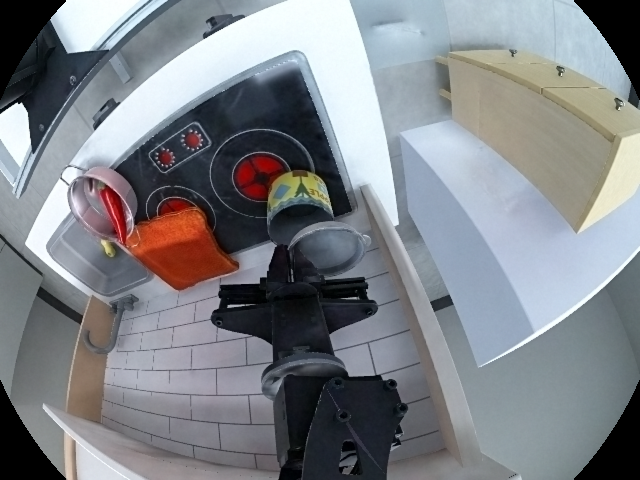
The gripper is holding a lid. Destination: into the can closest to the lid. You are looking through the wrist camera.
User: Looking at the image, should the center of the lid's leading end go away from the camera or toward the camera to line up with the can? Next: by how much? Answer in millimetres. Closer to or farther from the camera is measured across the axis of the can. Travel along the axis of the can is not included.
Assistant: 5.3 mm away
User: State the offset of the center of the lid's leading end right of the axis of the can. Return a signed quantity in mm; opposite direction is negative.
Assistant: 17.9
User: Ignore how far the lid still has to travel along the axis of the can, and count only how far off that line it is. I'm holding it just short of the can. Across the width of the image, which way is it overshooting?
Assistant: To the right.
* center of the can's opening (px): [301, 229]
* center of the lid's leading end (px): [325, 246]
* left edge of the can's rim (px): [269, 234]
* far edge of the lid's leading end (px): [327, 266]
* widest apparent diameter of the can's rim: 64 px
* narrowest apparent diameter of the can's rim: 45 px
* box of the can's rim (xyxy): [269, 204, 332, 250]
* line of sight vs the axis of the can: 45 degrees
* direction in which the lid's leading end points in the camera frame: [-0.13, -0.75, 0.65]
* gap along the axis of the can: 28.8 mm
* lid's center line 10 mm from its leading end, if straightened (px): [326, 256]
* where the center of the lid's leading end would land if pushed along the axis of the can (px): [320, 222]
